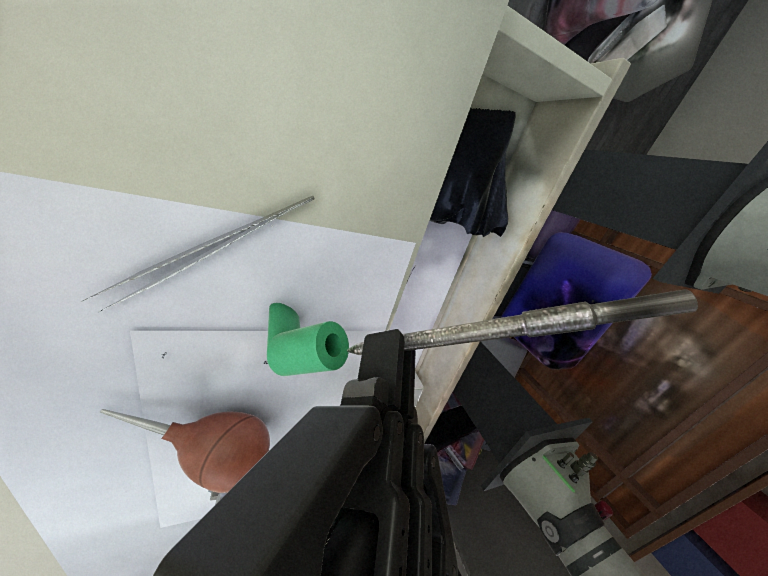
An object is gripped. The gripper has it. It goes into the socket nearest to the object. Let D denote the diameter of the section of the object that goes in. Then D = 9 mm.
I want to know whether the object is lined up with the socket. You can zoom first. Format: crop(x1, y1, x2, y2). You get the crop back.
crop(290, 290, 390, 390)
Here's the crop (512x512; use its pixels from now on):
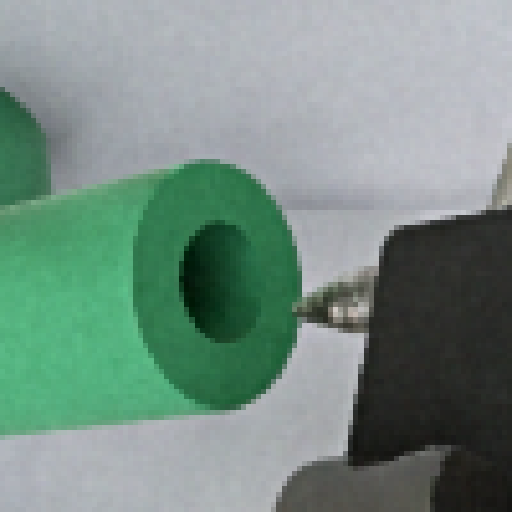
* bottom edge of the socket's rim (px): (231, 343)
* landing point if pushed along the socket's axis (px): (238, 320)
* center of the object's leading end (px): (294, 311)

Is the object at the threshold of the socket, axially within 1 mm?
no

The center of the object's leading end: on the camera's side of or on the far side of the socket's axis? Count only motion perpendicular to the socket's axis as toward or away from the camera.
far side

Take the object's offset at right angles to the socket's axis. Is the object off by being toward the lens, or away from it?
Away from the lens, 1.7 mm.
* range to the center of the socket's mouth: 16.6 cm
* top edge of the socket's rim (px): (215, 221)
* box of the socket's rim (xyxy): [179, 221, 263, 343]
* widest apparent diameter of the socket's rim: 122 px
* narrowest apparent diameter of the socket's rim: 83 px
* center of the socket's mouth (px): (223, 281)
